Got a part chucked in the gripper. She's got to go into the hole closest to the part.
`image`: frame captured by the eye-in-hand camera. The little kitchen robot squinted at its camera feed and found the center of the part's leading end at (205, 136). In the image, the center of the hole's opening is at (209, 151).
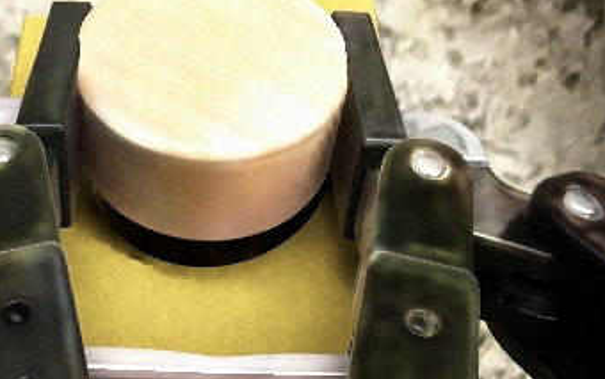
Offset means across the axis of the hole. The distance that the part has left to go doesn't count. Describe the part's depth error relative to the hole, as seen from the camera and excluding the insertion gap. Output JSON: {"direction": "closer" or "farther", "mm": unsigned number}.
{"direction": "closer", "mm": 3}
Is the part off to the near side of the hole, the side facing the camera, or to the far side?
near
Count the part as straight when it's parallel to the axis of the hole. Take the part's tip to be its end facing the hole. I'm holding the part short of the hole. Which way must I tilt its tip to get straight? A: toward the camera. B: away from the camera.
B
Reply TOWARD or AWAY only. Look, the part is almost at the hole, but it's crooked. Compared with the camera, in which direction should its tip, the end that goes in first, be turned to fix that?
AWAY
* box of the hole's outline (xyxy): [90, 56, 332, 266]
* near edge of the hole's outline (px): (232, 264)
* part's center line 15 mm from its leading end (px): (209, 80)
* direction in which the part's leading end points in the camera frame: [-0.03, 0.72, 0.69]
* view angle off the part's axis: 41 deg
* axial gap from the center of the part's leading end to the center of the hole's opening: 10 mm
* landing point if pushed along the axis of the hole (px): (211, 164)
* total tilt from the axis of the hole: 12 deg
